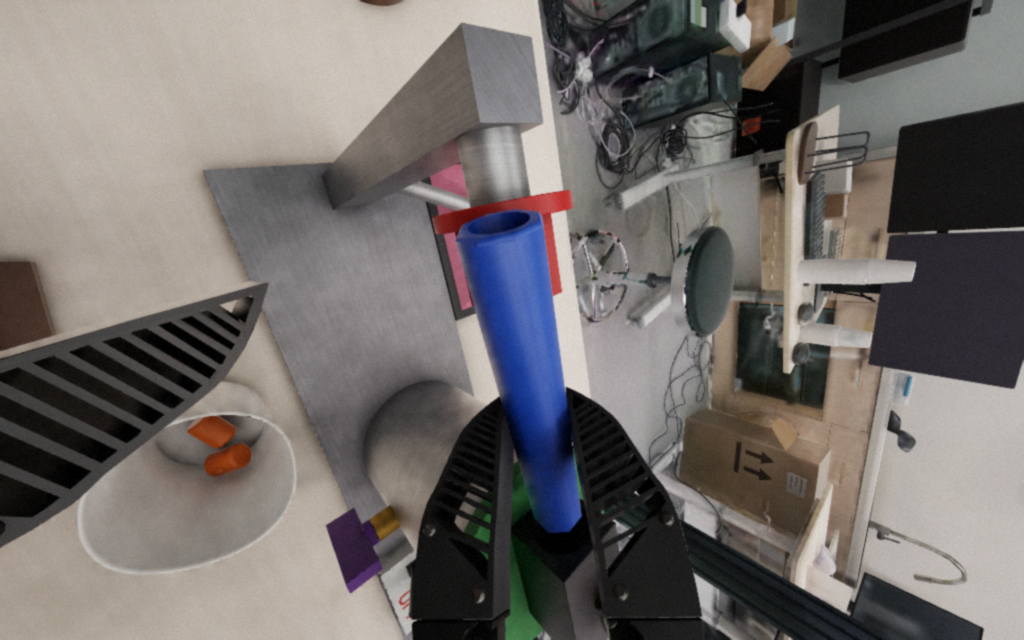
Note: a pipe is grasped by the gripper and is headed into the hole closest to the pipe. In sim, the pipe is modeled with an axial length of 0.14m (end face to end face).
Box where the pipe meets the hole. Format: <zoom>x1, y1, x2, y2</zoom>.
<zoom>350, 300, 690, 640</zoom>
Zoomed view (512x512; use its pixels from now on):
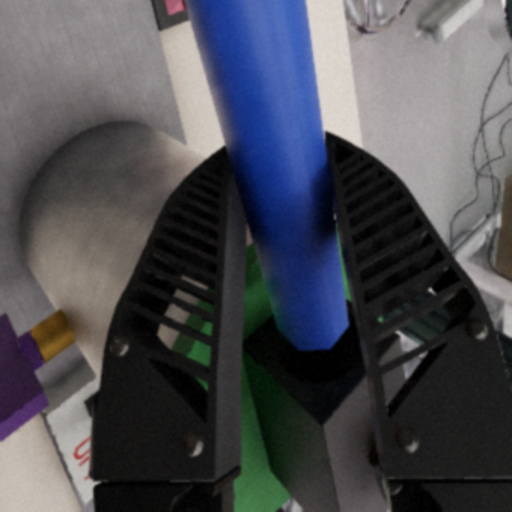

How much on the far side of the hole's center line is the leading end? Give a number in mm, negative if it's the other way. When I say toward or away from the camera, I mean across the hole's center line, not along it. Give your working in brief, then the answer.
Leading end at (312, 314), hole at (317, 339)
Gap along the axis ≈ 13.7 mm
Pushed straight in, it lands at (318, 346)
Its miss has a component of 6.8 px to the near side
Scale that way ≈ 2.78 px/mm
Offset = 6.8 / 2.78 = 2.4 mm
So: -2.4

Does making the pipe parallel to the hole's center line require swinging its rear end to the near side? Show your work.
If it were straight, the pipe would be seen about 42° from end-on
It's seen about 27° from end-on
Its rear end leans 42 - 27 = 15° to the near side, so its leading end points to the far side
So: no
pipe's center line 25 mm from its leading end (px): (303, 270)
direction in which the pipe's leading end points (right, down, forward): [0.18, 0.82, 0.54]
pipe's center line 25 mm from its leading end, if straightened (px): (301, 252)
